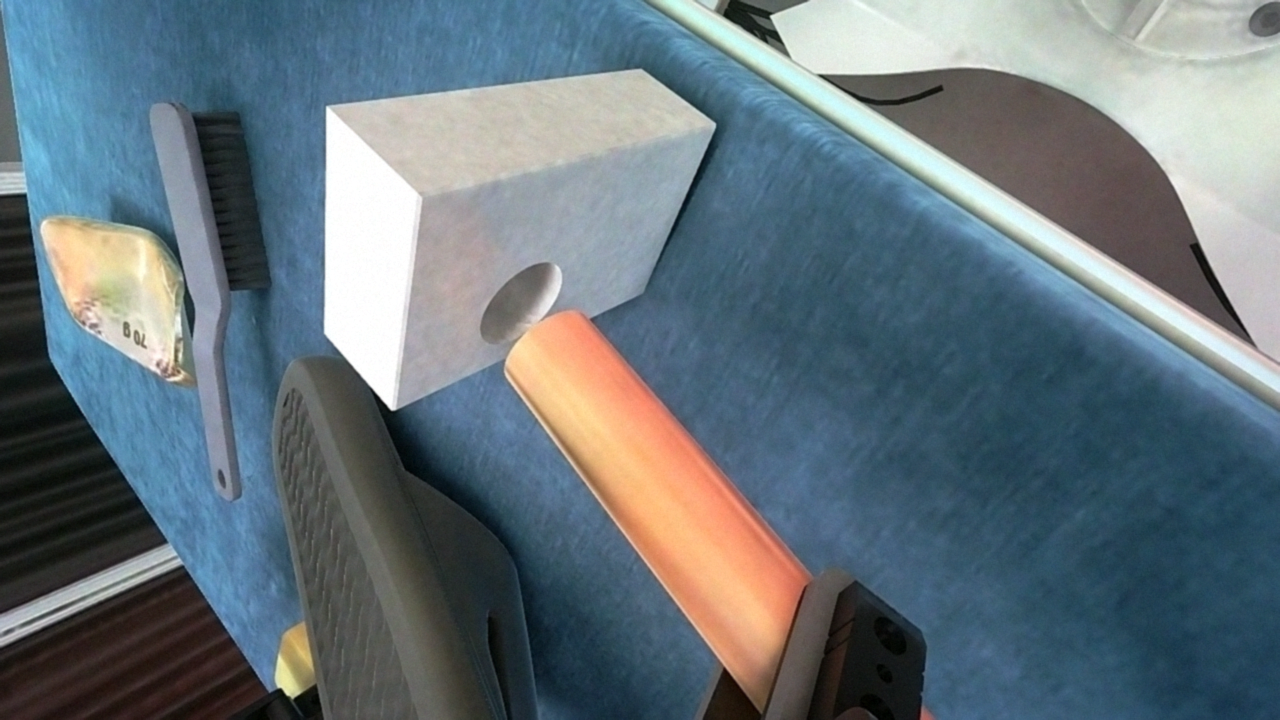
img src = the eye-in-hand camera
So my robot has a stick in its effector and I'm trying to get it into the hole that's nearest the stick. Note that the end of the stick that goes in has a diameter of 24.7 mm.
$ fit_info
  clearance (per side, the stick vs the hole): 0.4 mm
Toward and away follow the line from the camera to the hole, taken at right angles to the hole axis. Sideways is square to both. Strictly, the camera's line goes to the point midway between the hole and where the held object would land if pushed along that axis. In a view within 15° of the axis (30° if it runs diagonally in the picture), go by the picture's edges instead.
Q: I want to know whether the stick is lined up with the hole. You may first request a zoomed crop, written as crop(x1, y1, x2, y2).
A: crop(320, 170, 800, 650)
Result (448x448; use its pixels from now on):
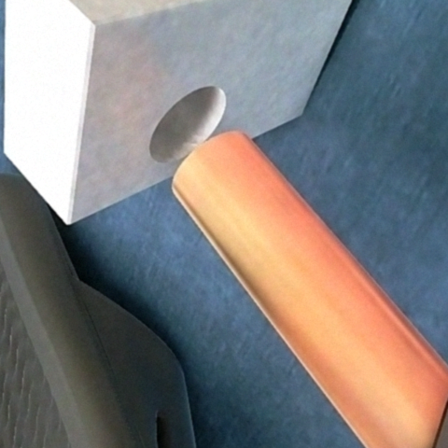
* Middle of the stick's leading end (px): [210, 163]
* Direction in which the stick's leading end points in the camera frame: [-0.61, -0.70, 0.36]
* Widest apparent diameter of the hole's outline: 97 px
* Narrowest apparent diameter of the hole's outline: 47 px
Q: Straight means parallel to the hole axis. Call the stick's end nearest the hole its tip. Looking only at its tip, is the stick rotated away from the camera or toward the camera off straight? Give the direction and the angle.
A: Away from the camera, 2.4°
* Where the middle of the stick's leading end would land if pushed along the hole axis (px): [183, 137]
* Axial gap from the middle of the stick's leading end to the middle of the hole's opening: 11.0 mm
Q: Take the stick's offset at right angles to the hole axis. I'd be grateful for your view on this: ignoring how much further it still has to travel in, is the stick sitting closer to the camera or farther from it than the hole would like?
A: farther
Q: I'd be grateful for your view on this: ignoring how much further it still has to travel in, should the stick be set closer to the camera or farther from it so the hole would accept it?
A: closer
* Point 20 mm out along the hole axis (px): [239, 174]
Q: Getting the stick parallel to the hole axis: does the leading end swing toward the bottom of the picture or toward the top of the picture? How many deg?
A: Down, 5.9°
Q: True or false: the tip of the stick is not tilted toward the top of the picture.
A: False
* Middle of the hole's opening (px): [189, 125]
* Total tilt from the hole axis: 6.4°
